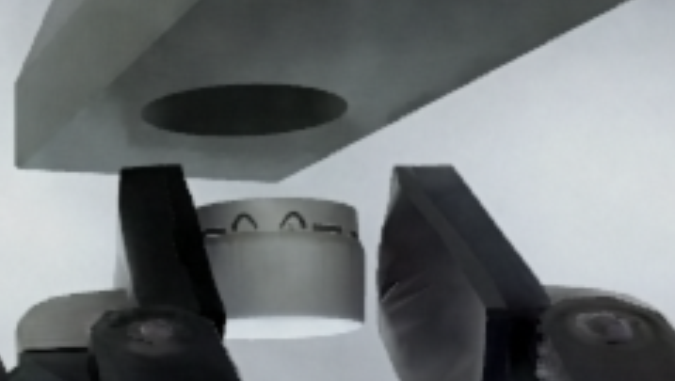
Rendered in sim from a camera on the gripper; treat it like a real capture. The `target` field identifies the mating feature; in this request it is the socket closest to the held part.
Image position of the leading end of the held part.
(266, 214)
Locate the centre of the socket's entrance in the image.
(242, 111)
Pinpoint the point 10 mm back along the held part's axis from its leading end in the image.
(269, 299)
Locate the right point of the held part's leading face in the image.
(357, 211)
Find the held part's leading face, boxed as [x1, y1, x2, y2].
[177, 197, 356, 230]
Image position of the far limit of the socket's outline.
(244, 136)
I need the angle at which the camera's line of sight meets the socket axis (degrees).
75°
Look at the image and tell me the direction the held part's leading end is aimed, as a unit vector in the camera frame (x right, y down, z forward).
[0.00, -0.99, 0.16]
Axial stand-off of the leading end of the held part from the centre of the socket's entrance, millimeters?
10.6 mm
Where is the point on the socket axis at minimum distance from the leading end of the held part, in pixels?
(245, 203)
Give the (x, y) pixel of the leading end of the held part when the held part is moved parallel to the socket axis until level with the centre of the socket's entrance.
(264, 126)
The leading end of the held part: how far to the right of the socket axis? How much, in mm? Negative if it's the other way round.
2.4
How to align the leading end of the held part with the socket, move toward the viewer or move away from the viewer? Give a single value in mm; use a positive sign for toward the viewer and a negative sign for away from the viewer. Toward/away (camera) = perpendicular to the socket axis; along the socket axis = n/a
7.2
